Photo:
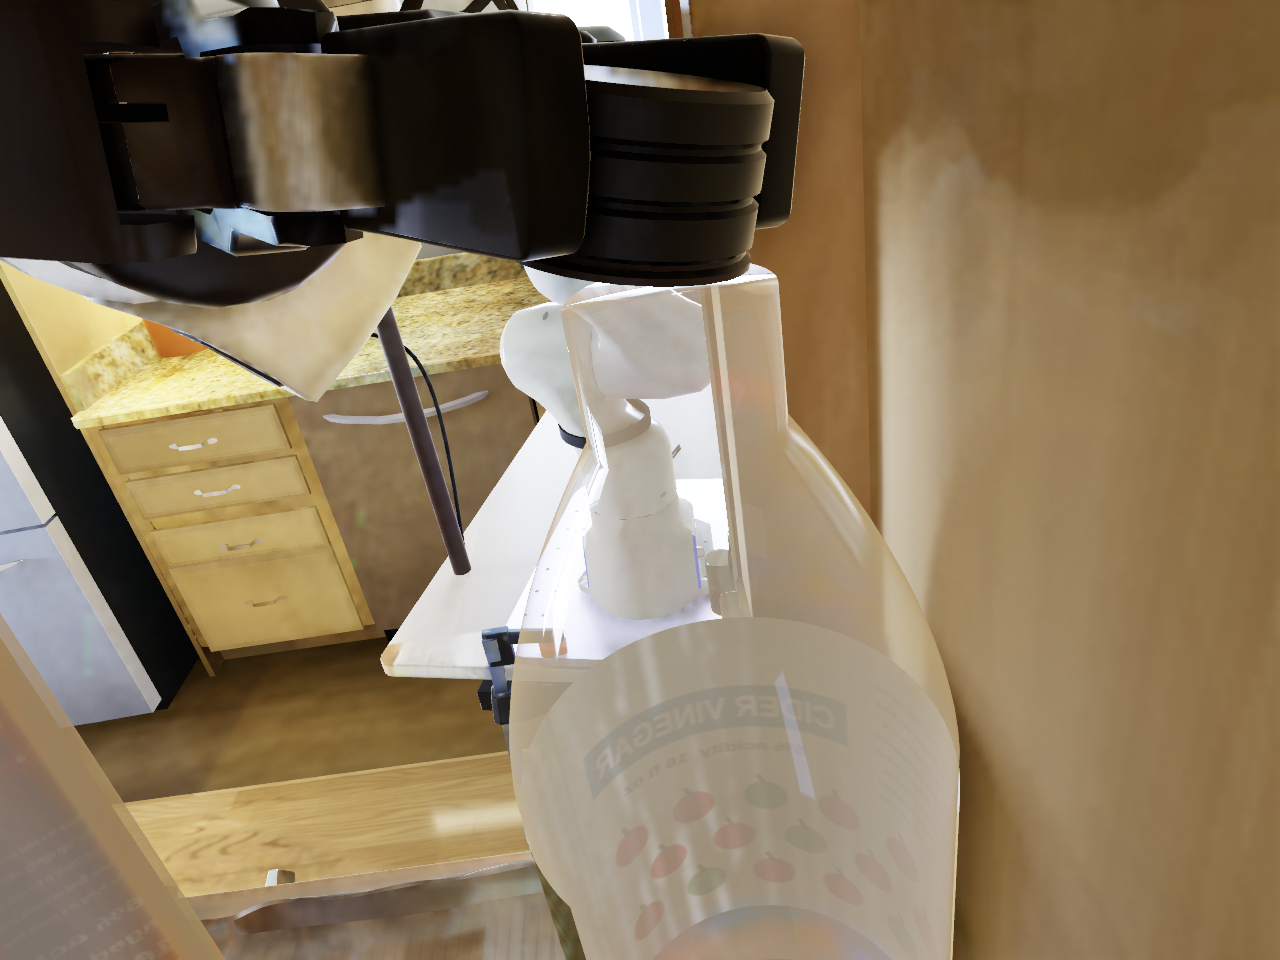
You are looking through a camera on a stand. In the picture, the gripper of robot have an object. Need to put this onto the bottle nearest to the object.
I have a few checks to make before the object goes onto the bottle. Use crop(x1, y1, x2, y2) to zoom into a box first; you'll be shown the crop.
crop(380, 10, 850, 480)
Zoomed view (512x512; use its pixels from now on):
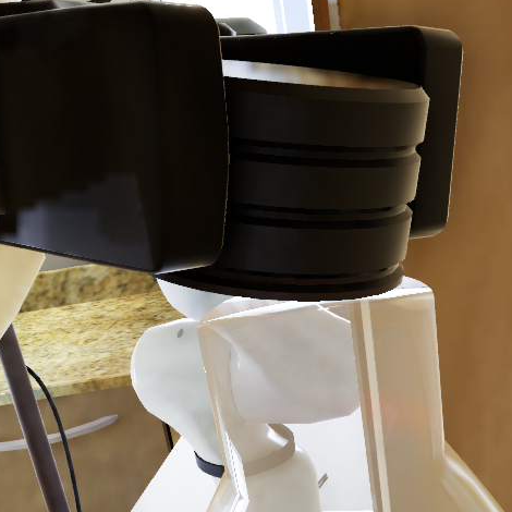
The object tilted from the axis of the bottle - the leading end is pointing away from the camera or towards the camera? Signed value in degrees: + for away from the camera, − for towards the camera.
-1
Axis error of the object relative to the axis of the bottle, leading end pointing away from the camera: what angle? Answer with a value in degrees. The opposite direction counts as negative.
-1
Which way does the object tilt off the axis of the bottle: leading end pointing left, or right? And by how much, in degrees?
14° left
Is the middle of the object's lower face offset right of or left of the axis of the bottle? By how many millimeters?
4 mm left
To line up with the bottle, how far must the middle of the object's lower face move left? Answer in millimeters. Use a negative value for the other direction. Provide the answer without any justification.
-4
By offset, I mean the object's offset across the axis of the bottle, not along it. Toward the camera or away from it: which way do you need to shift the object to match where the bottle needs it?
Toward
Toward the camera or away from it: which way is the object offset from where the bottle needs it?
Away
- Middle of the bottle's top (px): [313, 309]
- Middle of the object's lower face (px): [265, 263]
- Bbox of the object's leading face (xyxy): [126, 232, 401, 303]
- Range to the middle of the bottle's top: 10.2 cm
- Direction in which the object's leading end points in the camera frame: [-0.09, 0.88, 0.47]
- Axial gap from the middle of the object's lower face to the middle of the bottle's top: 4 mm
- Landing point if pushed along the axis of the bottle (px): [271, 301]
